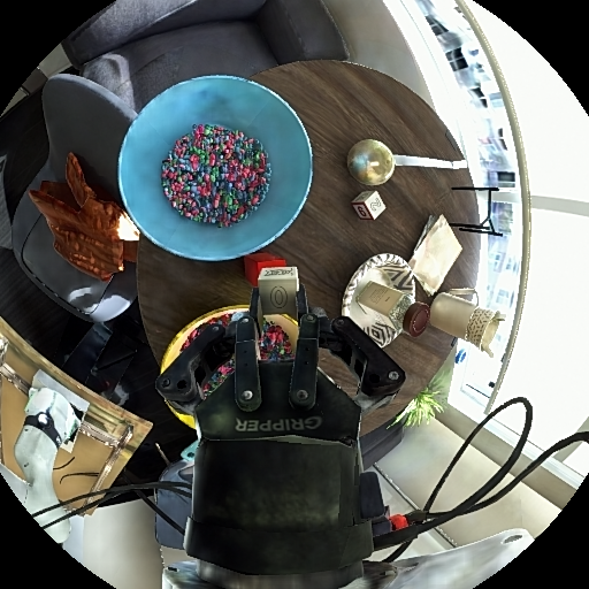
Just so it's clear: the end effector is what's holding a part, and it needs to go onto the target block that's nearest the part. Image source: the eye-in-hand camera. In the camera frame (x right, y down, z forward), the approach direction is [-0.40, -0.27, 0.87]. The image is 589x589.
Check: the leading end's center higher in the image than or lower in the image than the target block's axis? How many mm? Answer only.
1.8 mm lower
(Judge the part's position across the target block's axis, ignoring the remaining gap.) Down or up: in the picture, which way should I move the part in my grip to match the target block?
up
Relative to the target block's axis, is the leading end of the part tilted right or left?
Right
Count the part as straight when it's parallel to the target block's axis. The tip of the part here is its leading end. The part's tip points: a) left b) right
b
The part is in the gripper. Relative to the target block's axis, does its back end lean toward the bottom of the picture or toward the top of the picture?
Down
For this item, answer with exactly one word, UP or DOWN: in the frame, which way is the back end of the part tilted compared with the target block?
DOWN
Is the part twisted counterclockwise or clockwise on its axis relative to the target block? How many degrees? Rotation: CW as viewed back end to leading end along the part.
2° counterclockwise
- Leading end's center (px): (279, 283)
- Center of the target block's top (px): (272, 275)
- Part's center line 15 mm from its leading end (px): (279, 290)
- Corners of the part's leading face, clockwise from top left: (261, 267), (296, 266), (297, 298), (264, 299)
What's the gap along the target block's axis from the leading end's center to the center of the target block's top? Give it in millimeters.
Unclear at this size: roughly 4 to 28 mm. A closer look would help.
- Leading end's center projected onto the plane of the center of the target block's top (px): (270, 277)
